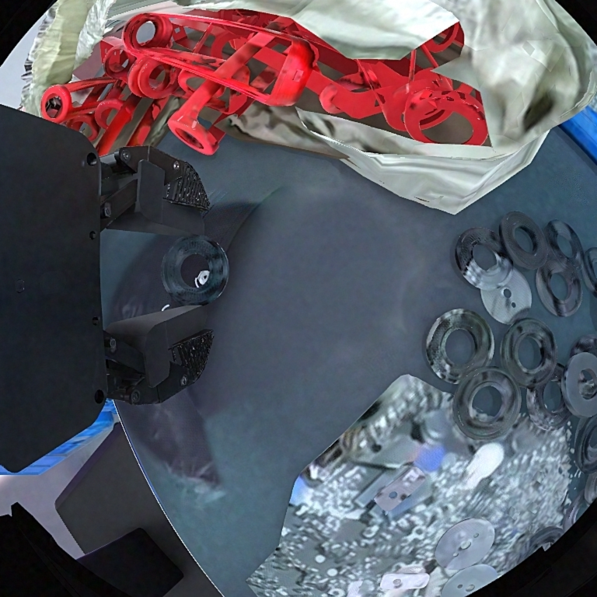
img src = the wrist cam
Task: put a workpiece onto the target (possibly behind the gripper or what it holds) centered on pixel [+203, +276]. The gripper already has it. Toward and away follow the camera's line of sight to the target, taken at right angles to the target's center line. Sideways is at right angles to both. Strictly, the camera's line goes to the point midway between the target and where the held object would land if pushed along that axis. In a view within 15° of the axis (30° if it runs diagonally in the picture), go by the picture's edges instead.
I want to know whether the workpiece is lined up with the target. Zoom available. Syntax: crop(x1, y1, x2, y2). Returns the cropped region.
crop(140, 210, 250, 320)
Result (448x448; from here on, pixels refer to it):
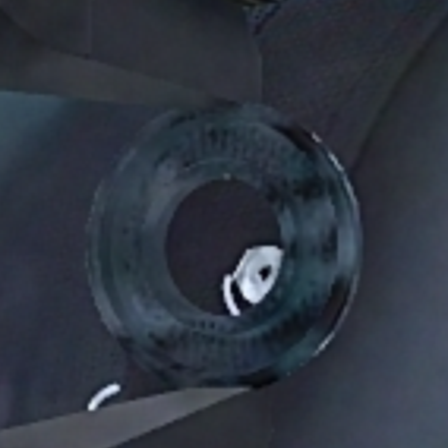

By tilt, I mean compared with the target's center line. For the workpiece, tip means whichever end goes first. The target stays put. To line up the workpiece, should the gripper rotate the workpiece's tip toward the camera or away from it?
Rotate the tip 19° toward the camera.

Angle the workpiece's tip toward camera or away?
toward

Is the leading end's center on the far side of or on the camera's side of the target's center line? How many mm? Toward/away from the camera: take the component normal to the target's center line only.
far side, 0.3 mm

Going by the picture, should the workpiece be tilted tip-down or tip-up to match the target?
tip-down

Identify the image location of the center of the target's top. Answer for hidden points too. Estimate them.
(257, 269)

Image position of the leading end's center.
(227, 246)

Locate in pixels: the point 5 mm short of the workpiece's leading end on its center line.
(216, 246)

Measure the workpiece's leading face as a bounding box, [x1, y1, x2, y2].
[102, 104, 362, 388]

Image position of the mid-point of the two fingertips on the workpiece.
(253, 245)

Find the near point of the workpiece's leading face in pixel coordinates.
(343, 321)

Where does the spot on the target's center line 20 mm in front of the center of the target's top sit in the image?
(201, 226)

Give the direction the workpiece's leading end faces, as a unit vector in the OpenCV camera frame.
[0.02, -0.09, 1.00]

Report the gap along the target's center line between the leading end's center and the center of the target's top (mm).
10.7 mm

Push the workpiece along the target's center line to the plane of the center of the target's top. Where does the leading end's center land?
(256, 268)

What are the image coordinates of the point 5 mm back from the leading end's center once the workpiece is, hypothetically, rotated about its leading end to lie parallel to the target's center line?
(212, 235)

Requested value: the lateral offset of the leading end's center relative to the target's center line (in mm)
0.3 mm

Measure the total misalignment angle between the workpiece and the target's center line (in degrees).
23°
